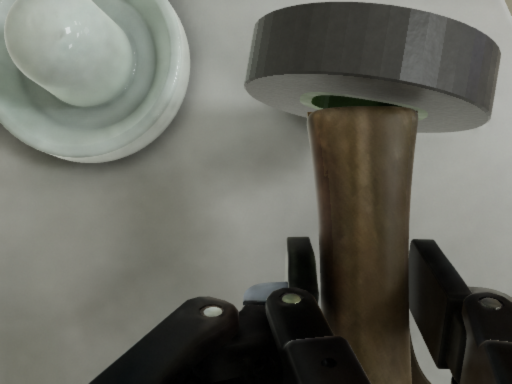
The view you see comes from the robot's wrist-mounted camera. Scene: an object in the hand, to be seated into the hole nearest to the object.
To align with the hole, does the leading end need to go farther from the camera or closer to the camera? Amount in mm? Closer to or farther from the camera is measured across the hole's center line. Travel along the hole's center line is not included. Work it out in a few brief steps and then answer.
Leading end at (361, 112), hole at (361, 108)
Gap along the axis ≈ 5.7 mm
Pushed straight in, it lands at (364, 94)
Its miss has a component of 14.0 px closer to the camera
Scale that way ≈ 0.66 px/mm
Offset = 14.0 / 0.66 = 21.2 mm
So: 21.2 mm farther

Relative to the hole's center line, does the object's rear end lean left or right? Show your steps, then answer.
Leading end at (361, 112)
50 mm back along its center line: (364, 274)
If it were straight, that would be at (334, 271)
The difference has a component of 30.5 px right
At about 3.32 px/mm, that's 30.5 / 3.32 = 9.2 mm
Its rear end leans asin(9.2 / 50) = 11° that way, so its leading end points left
So: Right
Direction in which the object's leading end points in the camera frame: [-0.02, -1.00, 0.04]
